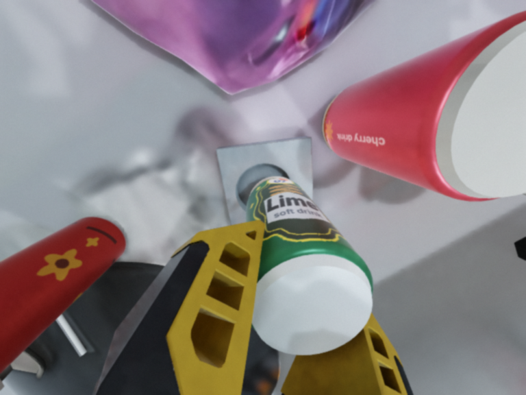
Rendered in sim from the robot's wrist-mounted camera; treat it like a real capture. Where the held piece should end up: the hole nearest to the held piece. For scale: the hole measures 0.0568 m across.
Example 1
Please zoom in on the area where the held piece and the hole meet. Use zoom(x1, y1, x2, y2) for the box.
zoom(140, 90, 390, 340)
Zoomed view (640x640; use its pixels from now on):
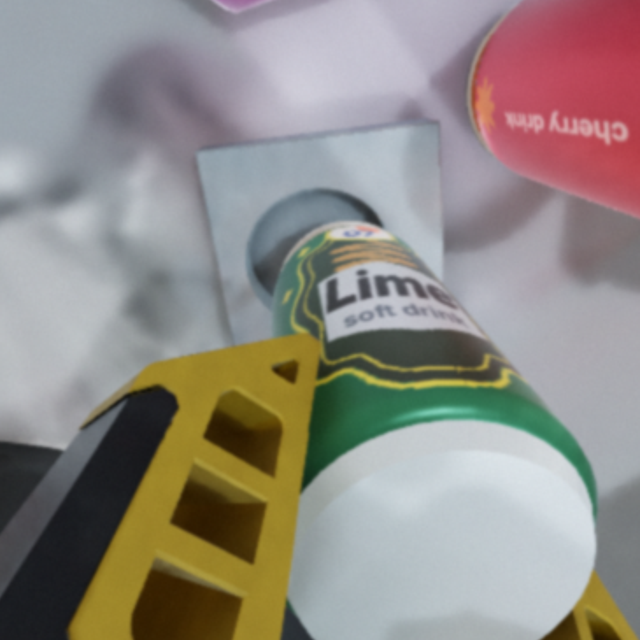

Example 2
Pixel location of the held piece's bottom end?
[347, 287]

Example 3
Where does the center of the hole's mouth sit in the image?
[319, 261]

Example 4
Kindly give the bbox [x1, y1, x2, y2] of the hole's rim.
[245, 188, 391, 327]

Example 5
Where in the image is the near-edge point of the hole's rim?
[302, 189]

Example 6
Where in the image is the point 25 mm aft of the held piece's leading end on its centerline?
[356, 314]

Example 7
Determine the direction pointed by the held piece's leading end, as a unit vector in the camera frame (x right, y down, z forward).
[-0.06, -0.34, 0.94]

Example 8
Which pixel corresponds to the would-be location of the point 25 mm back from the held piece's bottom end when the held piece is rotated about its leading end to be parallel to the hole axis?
[355, 314]

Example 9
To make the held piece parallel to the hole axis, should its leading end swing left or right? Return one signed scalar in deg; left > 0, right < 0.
-1

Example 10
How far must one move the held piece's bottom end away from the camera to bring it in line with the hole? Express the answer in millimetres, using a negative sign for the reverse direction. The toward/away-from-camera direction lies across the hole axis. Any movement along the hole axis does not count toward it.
-11

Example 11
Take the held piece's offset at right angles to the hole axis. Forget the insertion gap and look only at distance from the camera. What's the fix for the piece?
Move it toward the camera.

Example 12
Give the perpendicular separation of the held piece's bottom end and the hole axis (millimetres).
14
